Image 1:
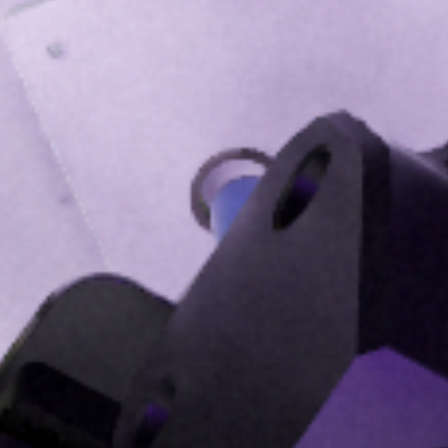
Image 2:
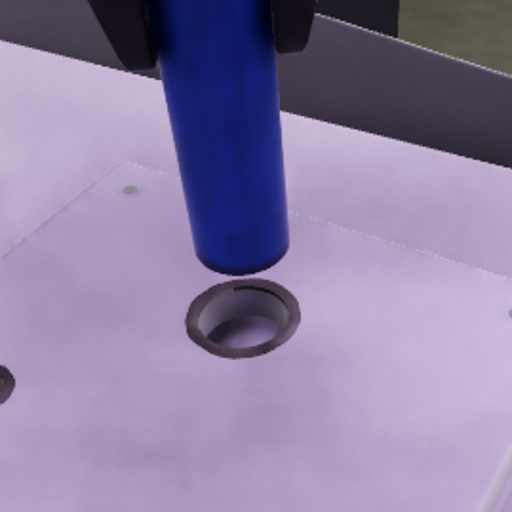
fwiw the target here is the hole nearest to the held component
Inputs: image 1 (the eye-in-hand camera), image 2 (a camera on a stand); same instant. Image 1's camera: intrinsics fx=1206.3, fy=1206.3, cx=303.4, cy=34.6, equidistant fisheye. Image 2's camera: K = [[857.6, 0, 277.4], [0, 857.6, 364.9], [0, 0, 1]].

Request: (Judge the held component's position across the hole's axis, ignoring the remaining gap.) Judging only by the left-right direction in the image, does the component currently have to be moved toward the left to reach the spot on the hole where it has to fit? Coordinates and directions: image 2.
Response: Yes

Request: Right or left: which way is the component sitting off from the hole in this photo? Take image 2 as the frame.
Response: right

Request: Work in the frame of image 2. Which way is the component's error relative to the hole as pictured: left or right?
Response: Right

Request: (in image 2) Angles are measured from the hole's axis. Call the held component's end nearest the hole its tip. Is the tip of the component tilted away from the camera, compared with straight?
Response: Yes

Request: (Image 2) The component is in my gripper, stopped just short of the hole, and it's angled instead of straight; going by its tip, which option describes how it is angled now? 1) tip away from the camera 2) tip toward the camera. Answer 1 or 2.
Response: 1

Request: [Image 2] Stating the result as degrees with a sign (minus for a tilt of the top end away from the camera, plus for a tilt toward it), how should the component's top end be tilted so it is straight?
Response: -4°

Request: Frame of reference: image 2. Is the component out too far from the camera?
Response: No

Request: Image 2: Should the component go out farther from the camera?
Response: Yes
